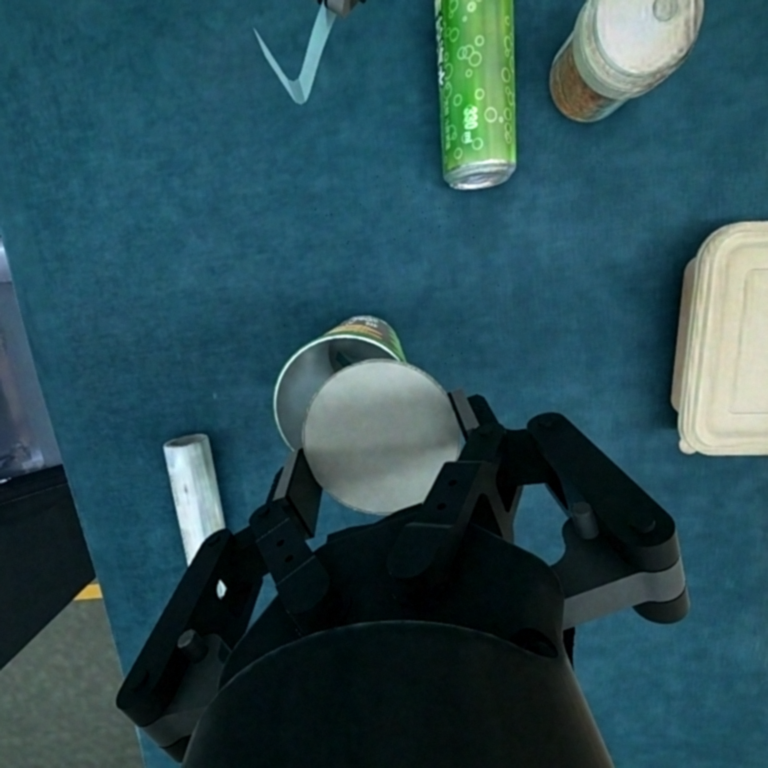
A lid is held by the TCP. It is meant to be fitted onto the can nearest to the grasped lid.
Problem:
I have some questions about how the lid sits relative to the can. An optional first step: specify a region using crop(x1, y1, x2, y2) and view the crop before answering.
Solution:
crop(200, 290, 550, 640)
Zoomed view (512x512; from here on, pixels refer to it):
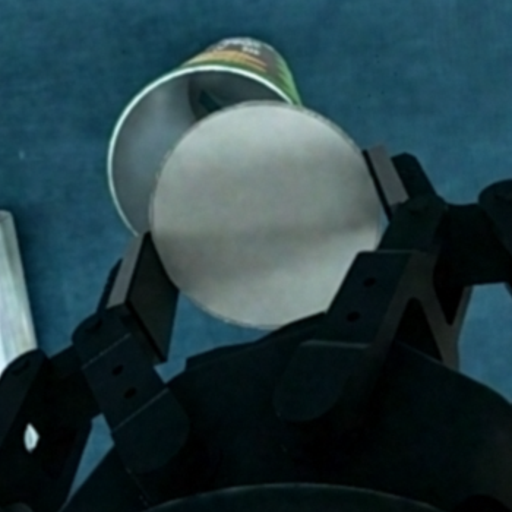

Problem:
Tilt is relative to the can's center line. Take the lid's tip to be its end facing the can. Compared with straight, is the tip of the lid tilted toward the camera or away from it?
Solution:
The tip is tilted 2° away from the camera.

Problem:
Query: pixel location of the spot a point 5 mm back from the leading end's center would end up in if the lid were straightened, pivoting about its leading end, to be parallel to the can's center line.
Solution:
(265, 218)

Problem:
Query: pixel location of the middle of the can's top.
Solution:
(213, 171)

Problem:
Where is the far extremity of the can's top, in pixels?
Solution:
(199, 272)

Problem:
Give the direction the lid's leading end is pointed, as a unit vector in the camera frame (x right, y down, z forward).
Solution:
[0.08, -0.14, 0.99]

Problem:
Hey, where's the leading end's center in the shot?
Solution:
(265, 213)

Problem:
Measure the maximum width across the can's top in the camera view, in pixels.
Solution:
216

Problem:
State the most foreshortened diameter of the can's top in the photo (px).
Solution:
207

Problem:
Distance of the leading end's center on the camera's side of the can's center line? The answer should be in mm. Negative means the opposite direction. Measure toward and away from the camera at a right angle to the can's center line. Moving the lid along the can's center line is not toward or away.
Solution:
-9

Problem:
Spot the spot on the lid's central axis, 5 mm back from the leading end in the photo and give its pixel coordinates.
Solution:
(264, 217)

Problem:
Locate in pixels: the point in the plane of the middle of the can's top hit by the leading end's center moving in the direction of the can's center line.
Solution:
(265, 207)

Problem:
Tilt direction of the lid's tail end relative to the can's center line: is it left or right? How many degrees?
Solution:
5 degrees left

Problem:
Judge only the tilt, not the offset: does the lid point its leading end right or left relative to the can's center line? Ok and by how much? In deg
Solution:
5 degrees right

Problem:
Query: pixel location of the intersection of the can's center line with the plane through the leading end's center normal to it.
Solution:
(212, 176)
